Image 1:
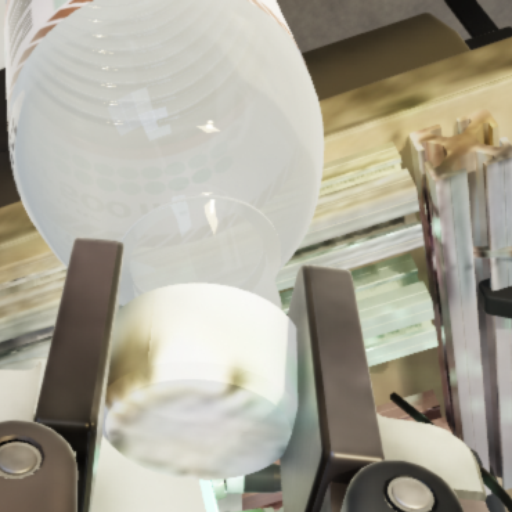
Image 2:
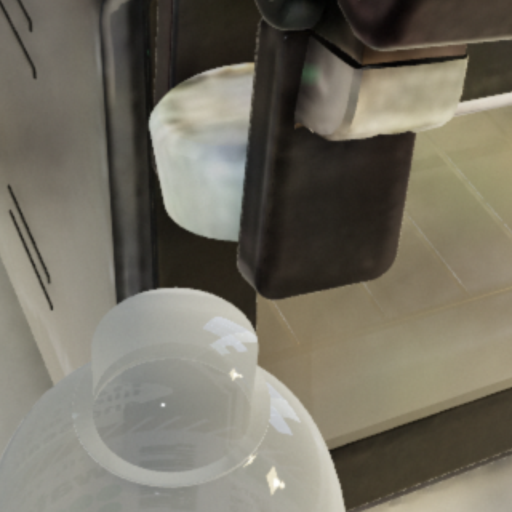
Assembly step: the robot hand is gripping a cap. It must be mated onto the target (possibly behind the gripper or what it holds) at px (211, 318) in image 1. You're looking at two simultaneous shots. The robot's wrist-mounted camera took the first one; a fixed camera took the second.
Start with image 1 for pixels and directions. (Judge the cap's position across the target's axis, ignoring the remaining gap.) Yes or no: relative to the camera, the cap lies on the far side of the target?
No

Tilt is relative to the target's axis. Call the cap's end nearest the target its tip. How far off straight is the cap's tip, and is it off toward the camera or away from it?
3°, toward the camera

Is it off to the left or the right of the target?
left

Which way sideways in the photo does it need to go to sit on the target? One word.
right

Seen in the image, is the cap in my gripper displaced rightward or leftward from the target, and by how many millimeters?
Leftward, 2.2 mm

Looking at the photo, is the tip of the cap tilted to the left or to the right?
To the right.

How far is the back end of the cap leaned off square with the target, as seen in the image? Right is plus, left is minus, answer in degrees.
-13°

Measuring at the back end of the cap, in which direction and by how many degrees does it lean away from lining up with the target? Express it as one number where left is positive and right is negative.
+13°
